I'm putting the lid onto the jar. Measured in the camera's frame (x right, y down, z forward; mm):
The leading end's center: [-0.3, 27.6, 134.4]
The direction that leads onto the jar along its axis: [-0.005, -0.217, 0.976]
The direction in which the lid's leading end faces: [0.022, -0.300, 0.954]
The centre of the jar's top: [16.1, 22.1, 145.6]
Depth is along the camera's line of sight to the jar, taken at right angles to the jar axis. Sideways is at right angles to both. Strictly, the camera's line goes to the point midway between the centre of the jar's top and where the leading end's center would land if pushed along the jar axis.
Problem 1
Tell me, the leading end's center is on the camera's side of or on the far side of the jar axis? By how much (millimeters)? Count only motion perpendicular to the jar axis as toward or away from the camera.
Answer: 0 mm
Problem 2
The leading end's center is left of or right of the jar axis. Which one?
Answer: left
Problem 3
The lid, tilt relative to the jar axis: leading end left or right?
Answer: right
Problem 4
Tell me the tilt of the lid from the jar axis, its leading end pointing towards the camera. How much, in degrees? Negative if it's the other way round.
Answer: 5
